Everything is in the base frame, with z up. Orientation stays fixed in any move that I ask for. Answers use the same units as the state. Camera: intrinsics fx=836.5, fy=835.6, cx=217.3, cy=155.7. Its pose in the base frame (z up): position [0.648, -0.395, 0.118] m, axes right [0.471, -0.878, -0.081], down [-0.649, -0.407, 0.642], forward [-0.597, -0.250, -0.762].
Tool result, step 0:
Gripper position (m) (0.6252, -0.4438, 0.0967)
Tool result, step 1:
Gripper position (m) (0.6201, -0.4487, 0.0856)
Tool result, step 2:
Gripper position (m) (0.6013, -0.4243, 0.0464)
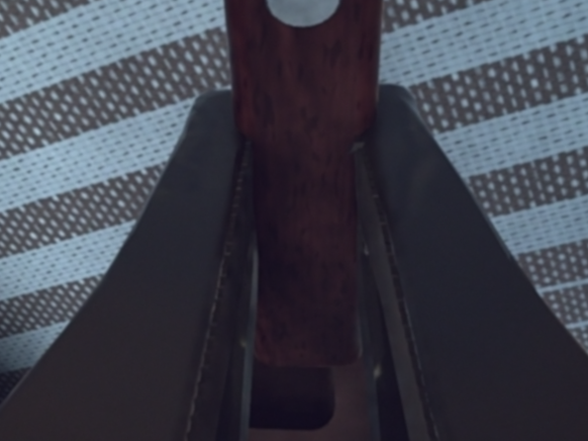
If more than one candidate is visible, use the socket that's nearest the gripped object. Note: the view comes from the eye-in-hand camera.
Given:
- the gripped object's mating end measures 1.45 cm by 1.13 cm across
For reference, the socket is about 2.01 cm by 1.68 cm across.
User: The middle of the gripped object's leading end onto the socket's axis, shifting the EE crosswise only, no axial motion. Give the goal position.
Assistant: (0.5981, -0.4191, 0.0459)
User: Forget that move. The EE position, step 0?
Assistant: (0.6252, -0.4438, 0.0967)
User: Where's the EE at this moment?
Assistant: (0.6013, -0.4243, 0.0464)
